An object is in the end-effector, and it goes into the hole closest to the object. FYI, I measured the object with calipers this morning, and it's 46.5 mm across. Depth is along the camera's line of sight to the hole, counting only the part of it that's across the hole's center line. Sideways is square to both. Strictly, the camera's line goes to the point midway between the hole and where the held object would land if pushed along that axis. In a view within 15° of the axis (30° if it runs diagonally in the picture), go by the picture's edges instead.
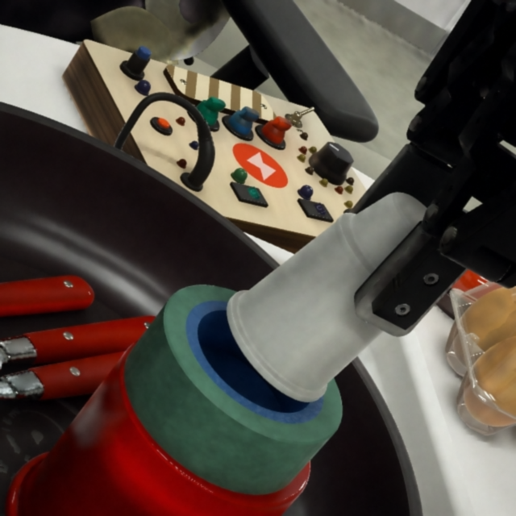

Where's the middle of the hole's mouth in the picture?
(256, 360)
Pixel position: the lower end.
(275, 347)
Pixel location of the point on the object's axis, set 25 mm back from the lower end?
(325, 304)
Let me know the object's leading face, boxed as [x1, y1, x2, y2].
[225, 294, 322, 402]
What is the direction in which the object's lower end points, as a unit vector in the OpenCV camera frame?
[-0.69, 0.61, 0.39]
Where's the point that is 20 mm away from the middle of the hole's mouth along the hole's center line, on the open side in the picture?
(287, 321)
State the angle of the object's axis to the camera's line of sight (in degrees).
65
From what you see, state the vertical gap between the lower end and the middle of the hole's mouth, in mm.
8
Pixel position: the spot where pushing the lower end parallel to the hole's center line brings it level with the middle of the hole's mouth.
(262, 362)
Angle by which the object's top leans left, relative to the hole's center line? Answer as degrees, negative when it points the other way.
-9
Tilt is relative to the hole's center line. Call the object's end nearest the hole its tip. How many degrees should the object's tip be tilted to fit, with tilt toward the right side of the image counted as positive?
9°
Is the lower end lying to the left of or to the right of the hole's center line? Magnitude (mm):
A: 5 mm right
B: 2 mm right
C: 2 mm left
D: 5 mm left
B
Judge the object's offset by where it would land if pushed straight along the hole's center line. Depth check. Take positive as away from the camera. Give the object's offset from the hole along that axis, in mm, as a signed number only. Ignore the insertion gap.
+2
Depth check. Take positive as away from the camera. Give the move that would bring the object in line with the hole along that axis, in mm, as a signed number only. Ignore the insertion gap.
-2
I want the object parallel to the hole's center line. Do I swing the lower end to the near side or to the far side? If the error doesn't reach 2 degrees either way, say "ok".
far side
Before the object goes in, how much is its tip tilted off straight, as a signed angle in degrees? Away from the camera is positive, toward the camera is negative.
-5°
